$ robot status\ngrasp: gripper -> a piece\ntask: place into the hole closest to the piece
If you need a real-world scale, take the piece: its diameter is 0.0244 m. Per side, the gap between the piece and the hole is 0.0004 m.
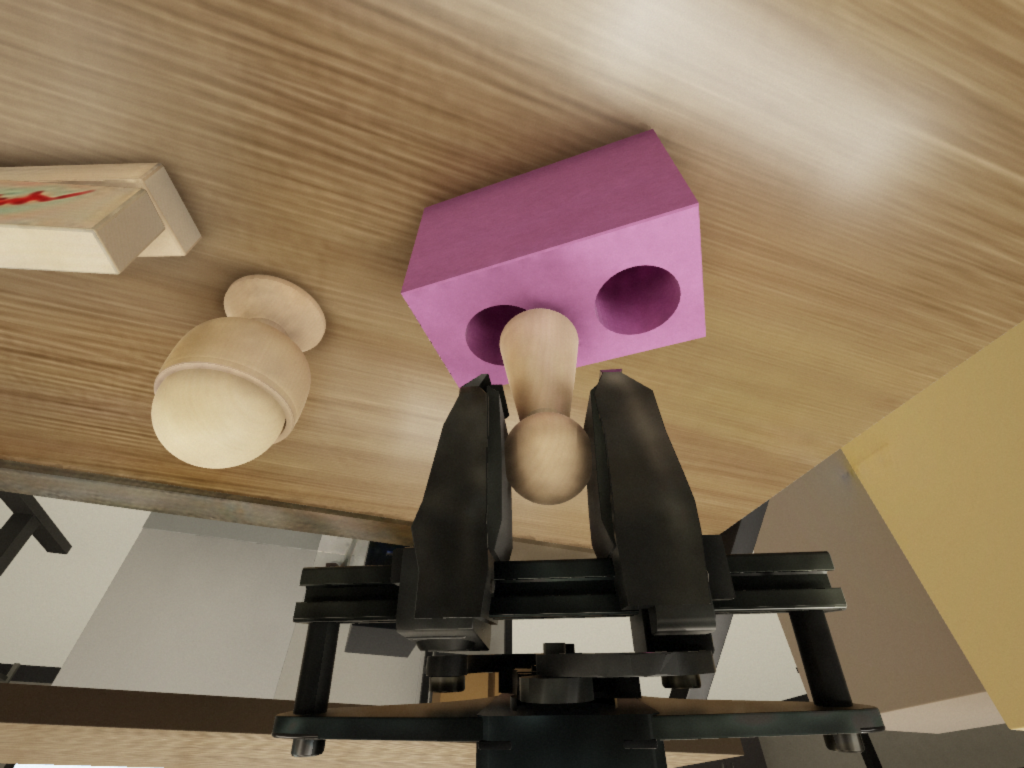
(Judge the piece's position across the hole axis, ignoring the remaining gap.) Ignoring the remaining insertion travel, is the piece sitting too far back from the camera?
No.
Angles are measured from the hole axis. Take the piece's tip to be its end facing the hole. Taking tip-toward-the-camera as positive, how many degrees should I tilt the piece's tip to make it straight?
11 degrees
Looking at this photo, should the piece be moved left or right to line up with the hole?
It should be moved left.
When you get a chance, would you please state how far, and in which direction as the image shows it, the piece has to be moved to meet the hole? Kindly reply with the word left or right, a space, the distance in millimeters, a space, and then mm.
left 11 mm
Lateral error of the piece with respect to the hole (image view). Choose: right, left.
Right
